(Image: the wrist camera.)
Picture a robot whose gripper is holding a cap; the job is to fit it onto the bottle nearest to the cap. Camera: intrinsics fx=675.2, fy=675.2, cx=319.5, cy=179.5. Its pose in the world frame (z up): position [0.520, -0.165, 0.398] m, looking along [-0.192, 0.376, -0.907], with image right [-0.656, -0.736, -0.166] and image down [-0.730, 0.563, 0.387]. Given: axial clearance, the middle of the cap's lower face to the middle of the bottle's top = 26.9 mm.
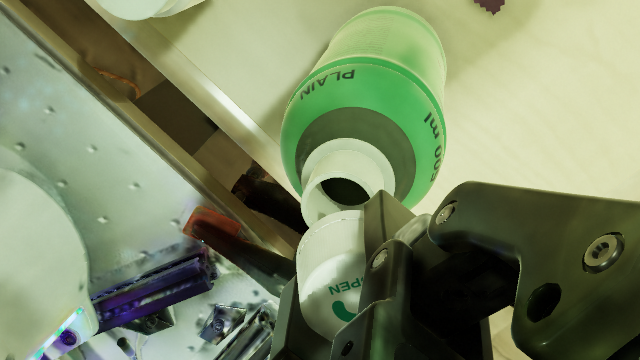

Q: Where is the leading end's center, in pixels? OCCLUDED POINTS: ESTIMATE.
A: (351, 257)

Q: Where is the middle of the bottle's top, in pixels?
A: (339, 208)

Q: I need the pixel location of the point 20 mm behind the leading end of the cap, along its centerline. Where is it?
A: (357, 300)

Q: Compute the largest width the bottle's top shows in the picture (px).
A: 79 px

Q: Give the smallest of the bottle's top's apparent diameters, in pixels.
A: 71 px

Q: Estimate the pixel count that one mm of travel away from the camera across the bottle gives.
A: 2.8

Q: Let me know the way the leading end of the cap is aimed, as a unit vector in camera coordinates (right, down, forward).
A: [-0.05, -0.45, 0.89]

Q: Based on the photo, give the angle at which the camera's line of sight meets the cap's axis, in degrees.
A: 33.8°

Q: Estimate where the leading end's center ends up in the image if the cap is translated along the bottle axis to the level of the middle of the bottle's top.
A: (361, 215)

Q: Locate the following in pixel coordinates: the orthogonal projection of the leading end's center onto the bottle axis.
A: (325, 249)

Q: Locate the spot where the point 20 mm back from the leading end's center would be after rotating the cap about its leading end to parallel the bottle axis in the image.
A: (341, 295)

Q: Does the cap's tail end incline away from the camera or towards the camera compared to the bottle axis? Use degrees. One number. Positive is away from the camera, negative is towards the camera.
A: 0.9

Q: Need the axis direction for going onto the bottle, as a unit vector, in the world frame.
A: [0.00, 0.00, -1.00]

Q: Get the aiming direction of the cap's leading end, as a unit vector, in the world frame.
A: [0.19, 0.11, -0.98]

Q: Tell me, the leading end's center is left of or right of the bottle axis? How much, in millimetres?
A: Right, 7.4 mm

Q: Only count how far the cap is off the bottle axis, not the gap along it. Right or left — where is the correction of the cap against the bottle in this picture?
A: Left

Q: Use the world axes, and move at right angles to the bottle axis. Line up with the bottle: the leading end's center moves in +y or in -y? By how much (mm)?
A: +y, 4.1 mm

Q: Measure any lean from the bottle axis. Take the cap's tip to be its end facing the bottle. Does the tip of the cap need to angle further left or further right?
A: Further right
